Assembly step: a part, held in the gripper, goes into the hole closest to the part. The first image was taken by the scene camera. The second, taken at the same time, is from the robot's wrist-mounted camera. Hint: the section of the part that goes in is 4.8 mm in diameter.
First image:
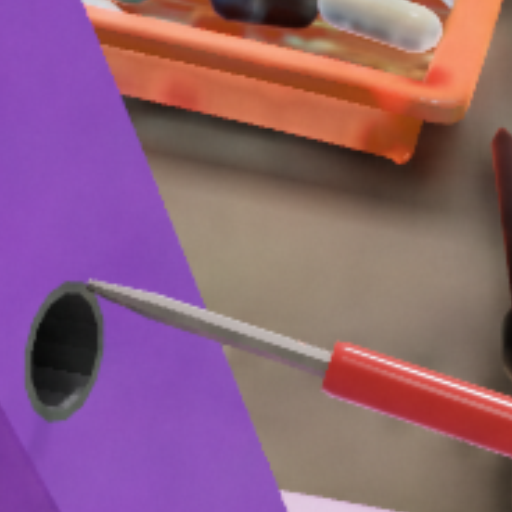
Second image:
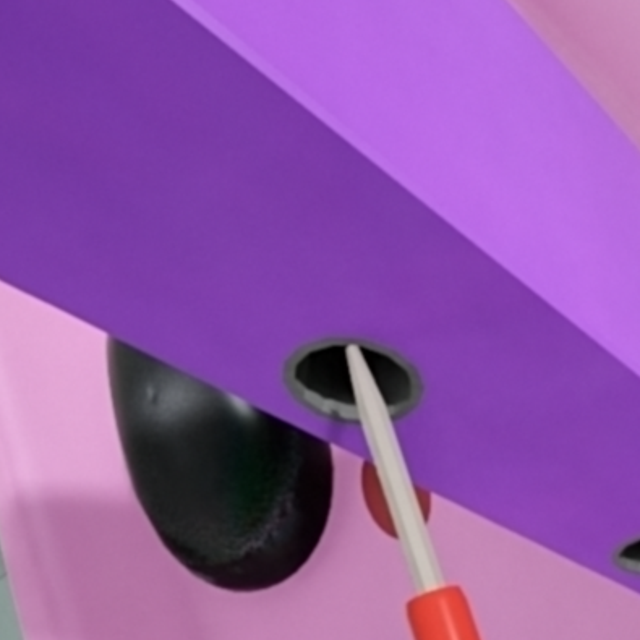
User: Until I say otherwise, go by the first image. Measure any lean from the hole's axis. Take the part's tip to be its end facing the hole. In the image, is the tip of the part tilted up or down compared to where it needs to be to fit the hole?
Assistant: up
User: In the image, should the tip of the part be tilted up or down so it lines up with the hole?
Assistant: down
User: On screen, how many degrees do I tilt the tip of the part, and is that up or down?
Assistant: 9°, down
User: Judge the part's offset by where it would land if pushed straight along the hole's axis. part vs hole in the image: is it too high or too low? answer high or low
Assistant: high
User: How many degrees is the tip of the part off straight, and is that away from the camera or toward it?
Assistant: 20°, toward the camera
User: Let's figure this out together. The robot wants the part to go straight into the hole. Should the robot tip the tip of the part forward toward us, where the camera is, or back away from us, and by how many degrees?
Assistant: Back away from us, 20 degrees.
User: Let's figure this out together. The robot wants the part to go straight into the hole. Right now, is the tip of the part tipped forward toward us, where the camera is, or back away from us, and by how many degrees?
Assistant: Forward toward us, 20 degrees.
